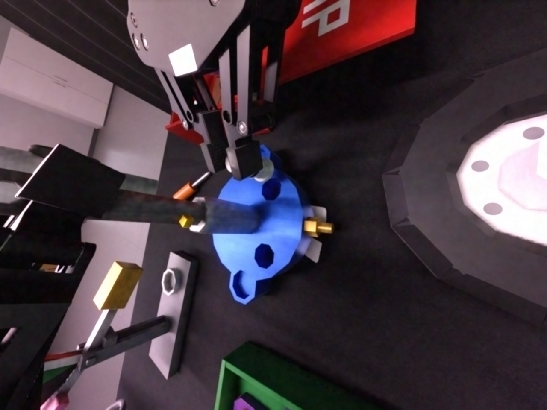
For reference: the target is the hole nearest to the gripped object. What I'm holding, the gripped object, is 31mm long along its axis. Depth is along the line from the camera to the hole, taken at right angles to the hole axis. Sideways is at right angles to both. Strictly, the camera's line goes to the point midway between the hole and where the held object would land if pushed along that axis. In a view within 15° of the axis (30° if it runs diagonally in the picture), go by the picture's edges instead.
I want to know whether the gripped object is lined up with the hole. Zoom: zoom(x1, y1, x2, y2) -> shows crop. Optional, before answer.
zoom(220, 130, 320, 230)
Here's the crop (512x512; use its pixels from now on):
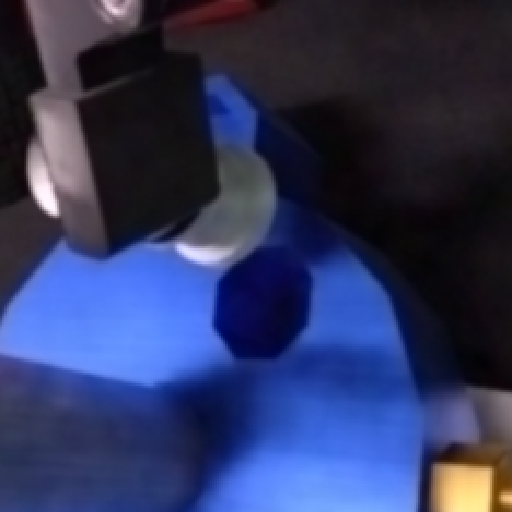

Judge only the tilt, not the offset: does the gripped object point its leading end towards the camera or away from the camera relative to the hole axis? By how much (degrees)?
1° towards

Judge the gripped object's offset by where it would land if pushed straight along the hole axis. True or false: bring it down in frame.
True

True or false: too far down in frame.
False
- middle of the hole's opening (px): (260, 303)
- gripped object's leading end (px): (231, 209)
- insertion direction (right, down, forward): [0.54, 0.15, 0.83]
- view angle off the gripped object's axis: 41°

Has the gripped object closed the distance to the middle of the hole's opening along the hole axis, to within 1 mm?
no
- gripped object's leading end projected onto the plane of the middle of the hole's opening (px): (278, 234)
